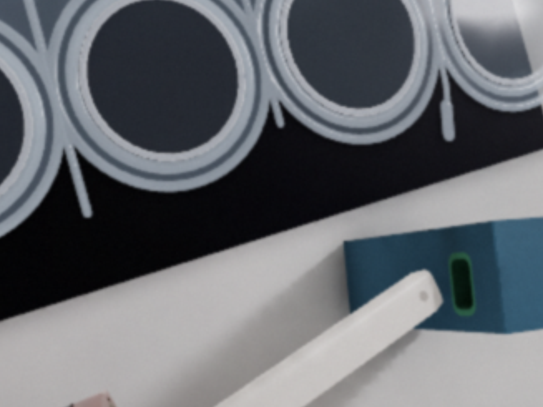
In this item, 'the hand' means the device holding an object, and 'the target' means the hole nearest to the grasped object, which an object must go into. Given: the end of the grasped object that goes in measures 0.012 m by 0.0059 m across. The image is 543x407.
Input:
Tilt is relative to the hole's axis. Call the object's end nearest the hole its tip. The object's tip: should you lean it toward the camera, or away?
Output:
toward
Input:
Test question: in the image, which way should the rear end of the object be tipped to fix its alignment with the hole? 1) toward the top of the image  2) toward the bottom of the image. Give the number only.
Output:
1
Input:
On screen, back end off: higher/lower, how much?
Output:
Lower, 22°
